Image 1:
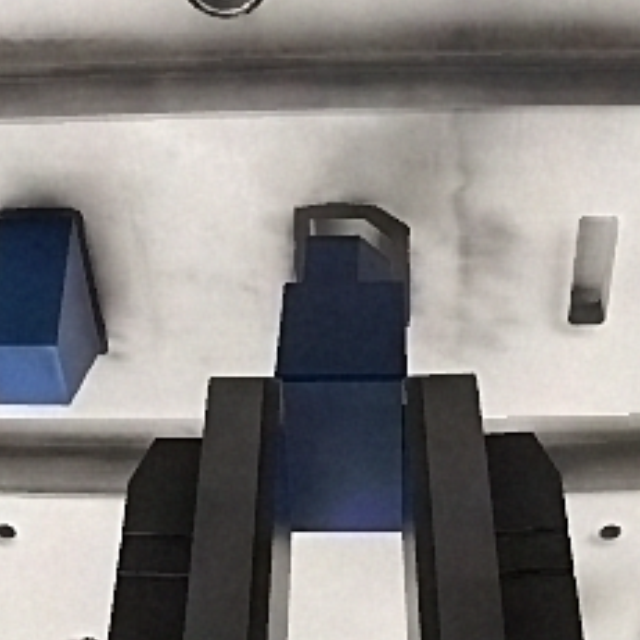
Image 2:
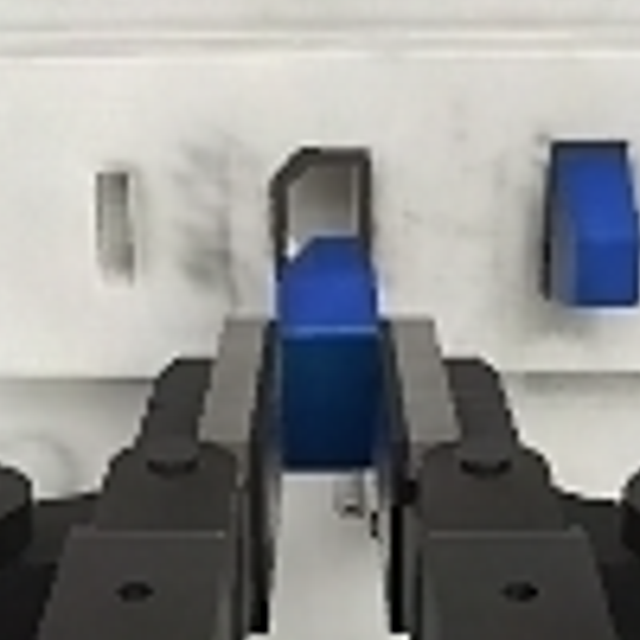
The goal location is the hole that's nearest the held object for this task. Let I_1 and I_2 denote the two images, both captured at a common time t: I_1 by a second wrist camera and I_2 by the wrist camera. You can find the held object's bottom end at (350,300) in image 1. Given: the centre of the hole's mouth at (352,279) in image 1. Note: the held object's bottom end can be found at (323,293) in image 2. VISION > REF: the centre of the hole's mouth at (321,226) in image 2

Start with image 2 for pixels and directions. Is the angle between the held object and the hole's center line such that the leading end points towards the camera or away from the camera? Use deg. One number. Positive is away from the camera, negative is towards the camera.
-5

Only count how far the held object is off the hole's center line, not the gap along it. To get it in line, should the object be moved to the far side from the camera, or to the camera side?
To the camera side, 5 mm.

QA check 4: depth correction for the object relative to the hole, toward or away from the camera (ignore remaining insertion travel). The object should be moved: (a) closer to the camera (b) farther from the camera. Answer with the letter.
a
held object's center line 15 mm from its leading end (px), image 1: (346,389)
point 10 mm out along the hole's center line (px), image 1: (352,336)
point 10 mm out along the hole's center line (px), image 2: (322,257)
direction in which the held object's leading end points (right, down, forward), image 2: [-0.01, -0.44, 0.90]
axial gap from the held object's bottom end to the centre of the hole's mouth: 10 mm
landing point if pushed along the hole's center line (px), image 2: (322,262)
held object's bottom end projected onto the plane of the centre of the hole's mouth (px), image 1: (350,243)

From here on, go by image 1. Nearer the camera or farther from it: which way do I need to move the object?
Farther from it.

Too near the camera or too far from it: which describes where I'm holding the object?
Too near the camera.

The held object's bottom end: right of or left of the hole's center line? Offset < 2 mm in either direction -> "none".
none

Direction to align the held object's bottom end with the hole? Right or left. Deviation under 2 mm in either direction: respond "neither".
neither
